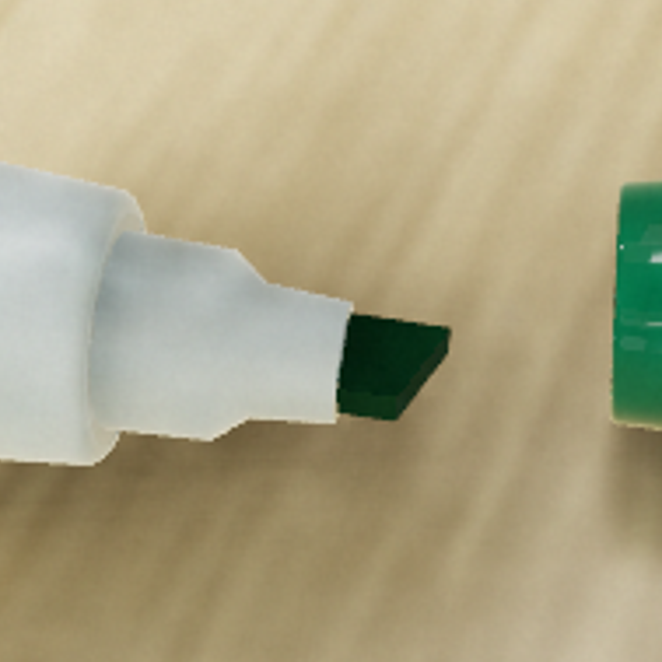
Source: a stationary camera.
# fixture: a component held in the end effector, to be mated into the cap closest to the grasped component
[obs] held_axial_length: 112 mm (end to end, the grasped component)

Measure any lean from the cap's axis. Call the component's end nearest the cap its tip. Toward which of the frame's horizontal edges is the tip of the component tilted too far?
Toward the bottom edge
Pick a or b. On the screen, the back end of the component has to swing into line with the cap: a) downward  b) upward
a
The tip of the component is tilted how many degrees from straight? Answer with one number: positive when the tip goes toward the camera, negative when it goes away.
-5°
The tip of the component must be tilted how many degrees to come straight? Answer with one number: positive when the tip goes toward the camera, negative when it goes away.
+5°
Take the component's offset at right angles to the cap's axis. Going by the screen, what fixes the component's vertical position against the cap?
Bring it higher
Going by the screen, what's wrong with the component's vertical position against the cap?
It's low
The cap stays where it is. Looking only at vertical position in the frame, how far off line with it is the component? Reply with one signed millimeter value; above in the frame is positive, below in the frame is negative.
-4 mm
